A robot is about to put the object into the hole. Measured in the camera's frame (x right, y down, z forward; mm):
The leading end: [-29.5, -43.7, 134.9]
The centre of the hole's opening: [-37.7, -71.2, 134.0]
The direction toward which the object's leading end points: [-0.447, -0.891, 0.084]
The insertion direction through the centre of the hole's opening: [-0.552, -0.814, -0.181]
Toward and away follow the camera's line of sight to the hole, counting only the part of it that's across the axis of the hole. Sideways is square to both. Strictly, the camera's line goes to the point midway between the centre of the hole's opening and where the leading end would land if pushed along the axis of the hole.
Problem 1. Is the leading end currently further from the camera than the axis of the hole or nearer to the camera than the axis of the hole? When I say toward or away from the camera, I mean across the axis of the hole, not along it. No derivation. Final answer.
Nearer

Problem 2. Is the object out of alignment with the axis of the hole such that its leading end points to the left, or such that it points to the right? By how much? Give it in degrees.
Right, 7.0 degrees

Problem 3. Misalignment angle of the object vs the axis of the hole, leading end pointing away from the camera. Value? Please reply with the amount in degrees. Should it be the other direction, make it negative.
15.5

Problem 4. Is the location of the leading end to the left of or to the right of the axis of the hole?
Left
